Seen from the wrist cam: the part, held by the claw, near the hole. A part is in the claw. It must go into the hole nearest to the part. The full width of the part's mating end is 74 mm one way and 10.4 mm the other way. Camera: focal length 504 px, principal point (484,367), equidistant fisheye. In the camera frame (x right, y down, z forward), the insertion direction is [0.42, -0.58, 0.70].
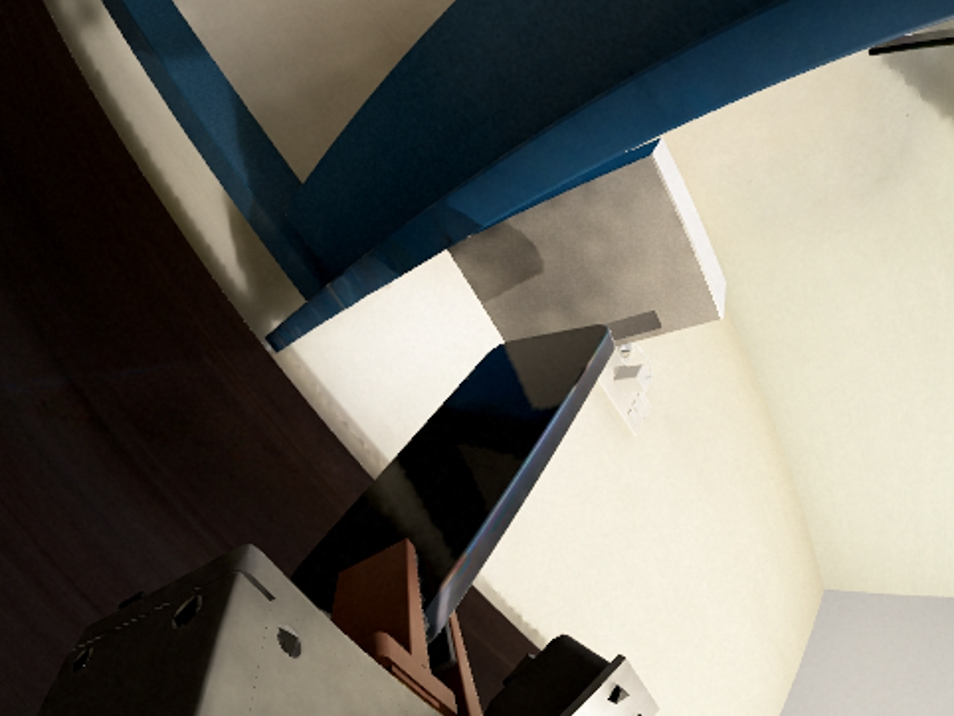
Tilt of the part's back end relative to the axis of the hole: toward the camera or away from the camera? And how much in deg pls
Away, 3°

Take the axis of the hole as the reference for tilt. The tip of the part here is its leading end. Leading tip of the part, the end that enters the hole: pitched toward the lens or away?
Toward the lens

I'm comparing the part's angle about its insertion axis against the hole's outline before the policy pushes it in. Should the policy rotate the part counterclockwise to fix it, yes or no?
Yes.

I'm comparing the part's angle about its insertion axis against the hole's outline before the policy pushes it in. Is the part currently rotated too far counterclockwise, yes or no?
No.

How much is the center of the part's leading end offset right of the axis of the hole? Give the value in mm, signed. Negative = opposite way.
-17.9

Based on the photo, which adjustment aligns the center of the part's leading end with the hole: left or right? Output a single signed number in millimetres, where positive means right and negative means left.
17.9

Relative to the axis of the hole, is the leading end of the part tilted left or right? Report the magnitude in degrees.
Right, 5°

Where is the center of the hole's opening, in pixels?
(595,336)

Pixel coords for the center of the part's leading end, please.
(554,340)

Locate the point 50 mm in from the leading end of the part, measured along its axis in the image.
(509,401)

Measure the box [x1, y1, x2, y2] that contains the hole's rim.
[534, 309, 662, 359]

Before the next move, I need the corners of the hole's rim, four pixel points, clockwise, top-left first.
(534,344), (654,309), (662,327), (543,359)

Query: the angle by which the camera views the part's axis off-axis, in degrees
42°

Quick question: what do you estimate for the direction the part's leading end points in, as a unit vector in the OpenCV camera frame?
[0.50, -0.57, 0.65]

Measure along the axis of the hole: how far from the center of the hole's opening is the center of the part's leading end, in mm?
18.9 mm

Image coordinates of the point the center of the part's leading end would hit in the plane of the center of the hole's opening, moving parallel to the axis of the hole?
(565,321)
